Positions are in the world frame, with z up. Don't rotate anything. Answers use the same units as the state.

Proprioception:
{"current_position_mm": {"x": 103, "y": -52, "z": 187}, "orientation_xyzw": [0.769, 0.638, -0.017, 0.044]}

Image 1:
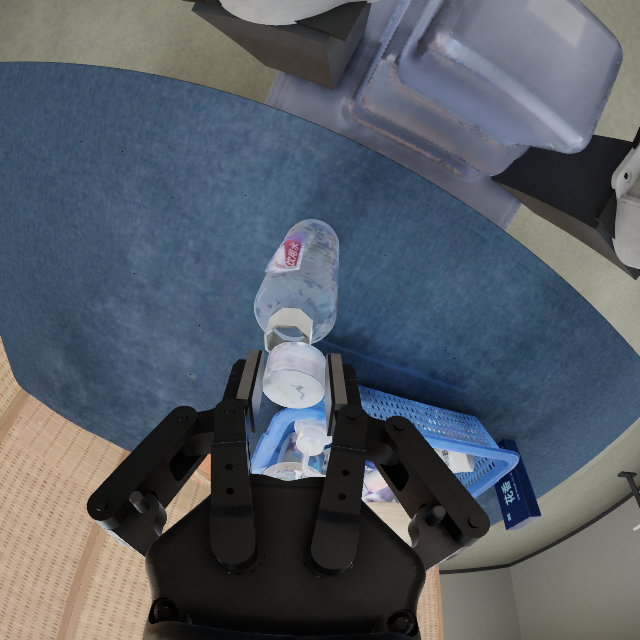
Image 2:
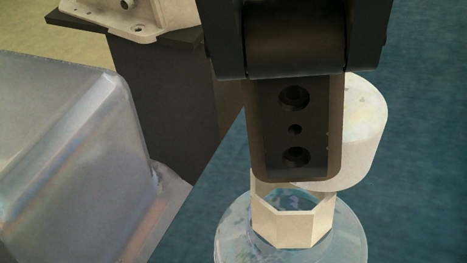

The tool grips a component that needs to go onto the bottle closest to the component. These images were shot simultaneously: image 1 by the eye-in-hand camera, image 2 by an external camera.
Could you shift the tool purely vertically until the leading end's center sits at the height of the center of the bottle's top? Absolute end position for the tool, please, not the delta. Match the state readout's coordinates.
{"x": 103, "y": -52, "z": 182}
